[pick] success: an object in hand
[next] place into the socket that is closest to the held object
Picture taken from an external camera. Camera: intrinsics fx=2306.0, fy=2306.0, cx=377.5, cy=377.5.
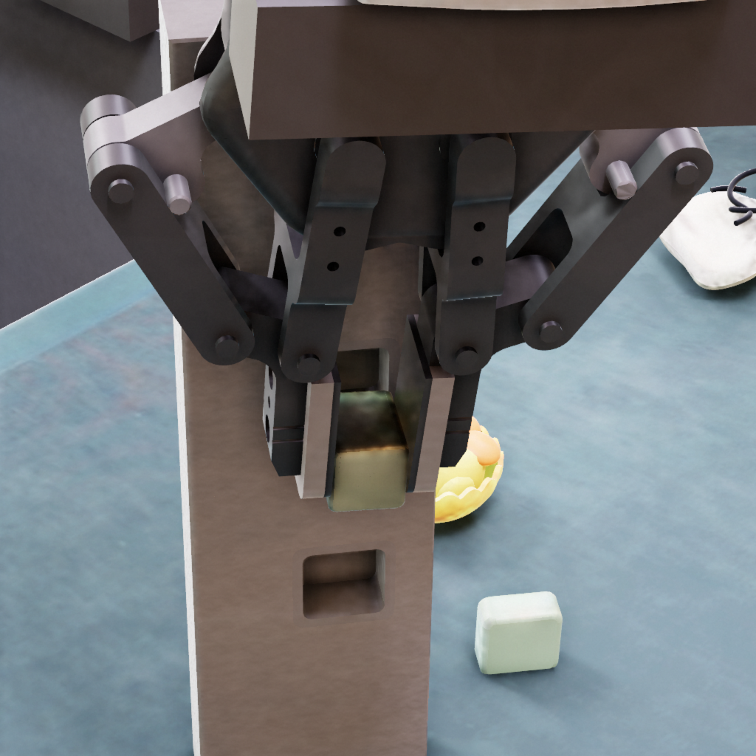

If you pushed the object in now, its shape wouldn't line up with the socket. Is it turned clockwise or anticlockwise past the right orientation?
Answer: It's turned clockwise past it.
